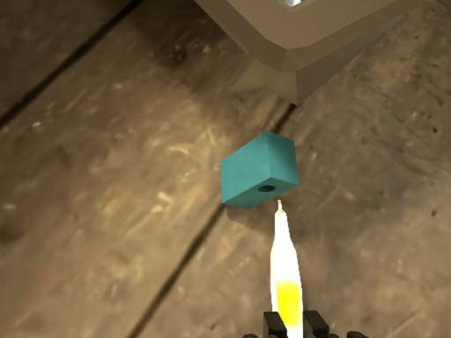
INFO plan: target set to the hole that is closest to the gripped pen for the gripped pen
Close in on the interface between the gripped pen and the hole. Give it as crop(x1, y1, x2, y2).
crop(230, 160, 330, 260)
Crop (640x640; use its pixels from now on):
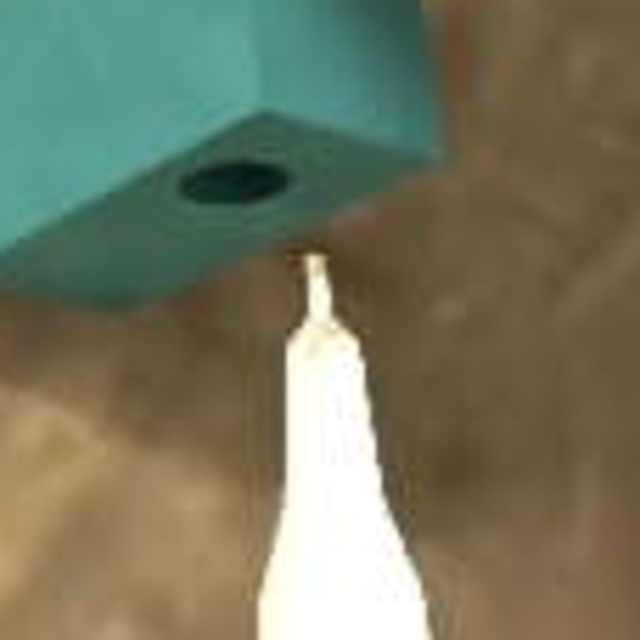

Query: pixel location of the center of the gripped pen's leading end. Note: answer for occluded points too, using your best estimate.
(315, 257)

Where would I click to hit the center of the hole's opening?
(234, 183)

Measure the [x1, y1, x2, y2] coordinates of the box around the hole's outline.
[178, 161, 290, 205]

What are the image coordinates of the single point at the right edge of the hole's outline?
(291, 179)

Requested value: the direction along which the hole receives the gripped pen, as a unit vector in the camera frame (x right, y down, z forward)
[-0.03, -0.90, 0.44]

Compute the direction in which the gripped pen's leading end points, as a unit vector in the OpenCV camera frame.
[-0.03, -0.94, 0.33]

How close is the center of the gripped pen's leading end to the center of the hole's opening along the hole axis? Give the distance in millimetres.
5.6 mm

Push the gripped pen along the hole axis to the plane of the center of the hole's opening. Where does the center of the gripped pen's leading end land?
(309, 196)
